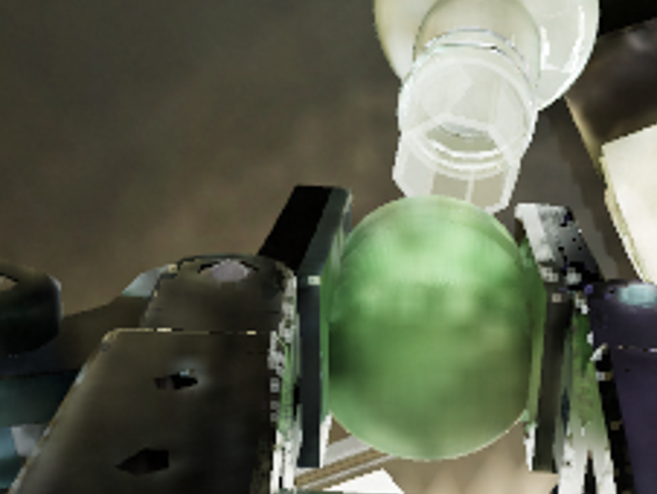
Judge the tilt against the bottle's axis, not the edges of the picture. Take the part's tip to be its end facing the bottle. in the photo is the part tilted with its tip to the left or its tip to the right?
left
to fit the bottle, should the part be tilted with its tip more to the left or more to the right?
right
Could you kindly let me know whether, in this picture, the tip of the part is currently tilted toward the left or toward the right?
The tip is tilted toward the left.
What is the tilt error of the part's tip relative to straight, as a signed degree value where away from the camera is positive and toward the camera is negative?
+7°
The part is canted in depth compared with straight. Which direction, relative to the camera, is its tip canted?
Away from the camera
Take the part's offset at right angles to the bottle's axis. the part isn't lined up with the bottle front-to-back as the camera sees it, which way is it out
forward, toward the camera
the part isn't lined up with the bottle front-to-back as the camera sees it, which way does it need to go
back, away from the camera
